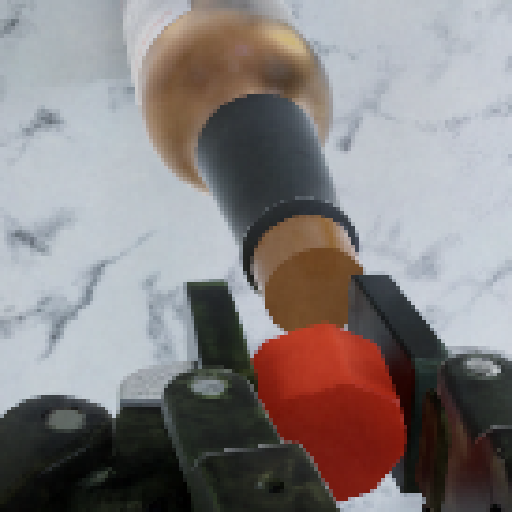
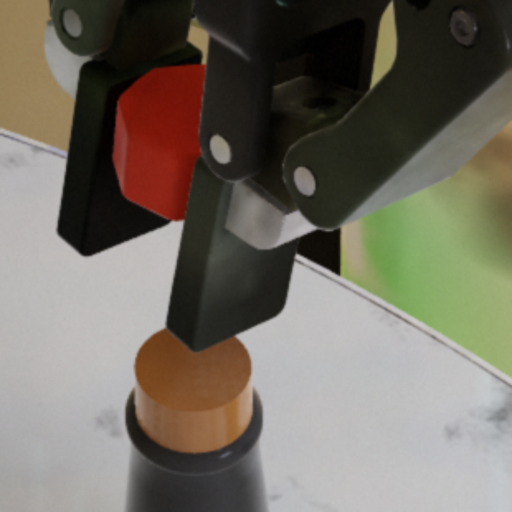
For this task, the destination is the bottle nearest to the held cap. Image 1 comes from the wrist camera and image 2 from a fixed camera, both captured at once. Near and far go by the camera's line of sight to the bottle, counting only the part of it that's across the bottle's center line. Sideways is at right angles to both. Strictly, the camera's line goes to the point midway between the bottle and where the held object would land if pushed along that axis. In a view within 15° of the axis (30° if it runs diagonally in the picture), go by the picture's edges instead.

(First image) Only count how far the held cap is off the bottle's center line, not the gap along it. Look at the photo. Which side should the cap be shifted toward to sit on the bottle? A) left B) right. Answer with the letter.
B
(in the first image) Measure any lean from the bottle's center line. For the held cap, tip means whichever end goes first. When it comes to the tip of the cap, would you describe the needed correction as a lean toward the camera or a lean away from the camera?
Toward
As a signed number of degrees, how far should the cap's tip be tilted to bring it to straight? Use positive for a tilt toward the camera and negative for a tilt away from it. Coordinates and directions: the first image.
+4°
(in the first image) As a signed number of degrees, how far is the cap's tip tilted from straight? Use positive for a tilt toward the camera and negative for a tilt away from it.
-4°
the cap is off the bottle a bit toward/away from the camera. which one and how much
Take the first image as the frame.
toward, 9.5 mm
